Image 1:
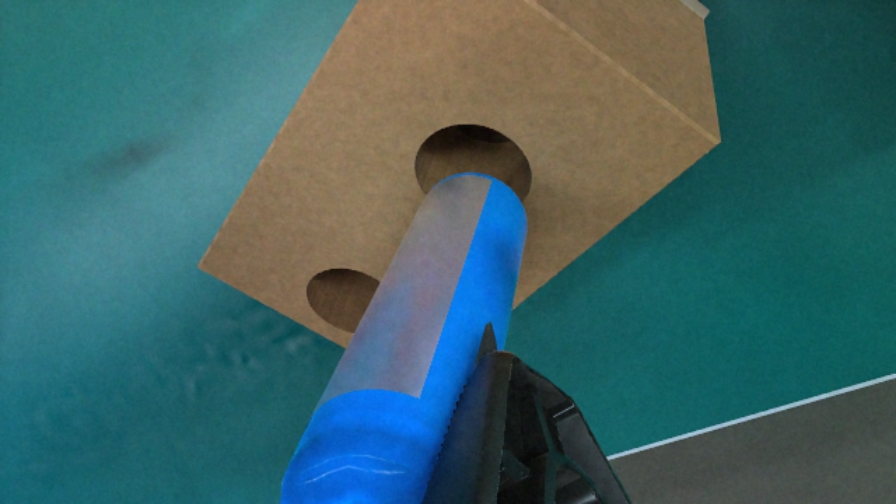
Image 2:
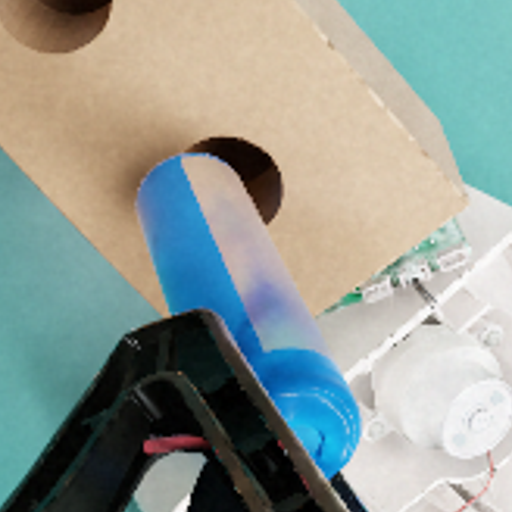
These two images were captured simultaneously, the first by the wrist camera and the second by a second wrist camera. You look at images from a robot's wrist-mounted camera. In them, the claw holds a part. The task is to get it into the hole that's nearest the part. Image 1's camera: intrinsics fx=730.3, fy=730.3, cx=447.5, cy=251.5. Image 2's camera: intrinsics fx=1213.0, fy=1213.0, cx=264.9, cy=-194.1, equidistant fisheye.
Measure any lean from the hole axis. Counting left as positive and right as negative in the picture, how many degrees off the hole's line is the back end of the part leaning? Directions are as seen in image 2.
-15°
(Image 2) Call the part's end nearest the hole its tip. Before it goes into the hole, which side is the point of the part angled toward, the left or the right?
It's angled toward the left.
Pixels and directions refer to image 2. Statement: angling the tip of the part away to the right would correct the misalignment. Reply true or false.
true
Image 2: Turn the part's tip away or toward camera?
away
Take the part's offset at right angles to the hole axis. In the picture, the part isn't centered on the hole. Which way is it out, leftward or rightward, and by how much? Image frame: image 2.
Leftward, 6.0 mm
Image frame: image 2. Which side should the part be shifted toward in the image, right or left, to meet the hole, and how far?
Right, 6.0 mm
